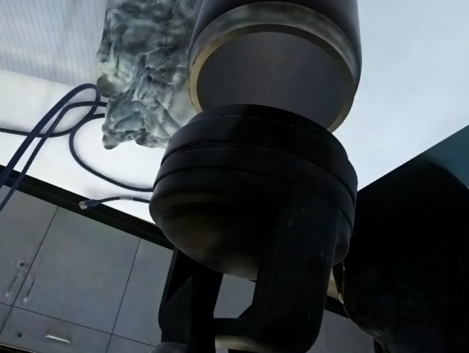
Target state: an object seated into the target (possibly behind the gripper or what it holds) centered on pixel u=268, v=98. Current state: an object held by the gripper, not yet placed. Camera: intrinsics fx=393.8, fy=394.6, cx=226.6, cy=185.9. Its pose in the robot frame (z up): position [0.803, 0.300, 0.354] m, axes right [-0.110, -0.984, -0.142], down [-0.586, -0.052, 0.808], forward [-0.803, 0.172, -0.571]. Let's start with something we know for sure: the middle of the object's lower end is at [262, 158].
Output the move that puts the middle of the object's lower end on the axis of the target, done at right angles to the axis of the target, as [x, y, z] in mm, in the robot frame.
[-1.1, 0.4, 0.0]
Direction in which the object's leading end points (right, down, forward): [0.23, -0.87, 0.43]
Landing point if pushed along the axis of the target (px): [269, 96]
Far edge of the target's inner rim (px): [263, 147]
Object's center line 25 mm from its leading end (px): [250, 212]

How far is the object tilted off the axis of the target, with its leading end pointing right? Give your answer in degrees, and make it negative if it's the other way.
5

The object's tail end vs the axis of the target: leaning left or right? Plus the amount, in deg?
5° left

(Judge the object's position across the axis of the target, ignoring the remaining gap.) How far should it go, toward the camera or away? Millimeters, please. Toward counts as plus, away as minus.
-1.2 mm
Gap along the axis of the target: 38.2 mm
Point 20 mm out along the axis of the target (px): [265, 128]

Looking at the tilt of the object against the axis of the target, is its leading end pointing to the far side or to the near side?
Near side

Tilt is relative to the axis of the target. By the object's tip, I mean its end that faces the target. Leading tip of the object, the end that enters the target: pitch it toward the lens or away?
Away
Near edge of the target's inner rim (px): [276, 31]

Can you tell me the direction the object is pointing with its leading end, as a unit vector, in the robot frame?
[0.14, -0.10, -0.98]
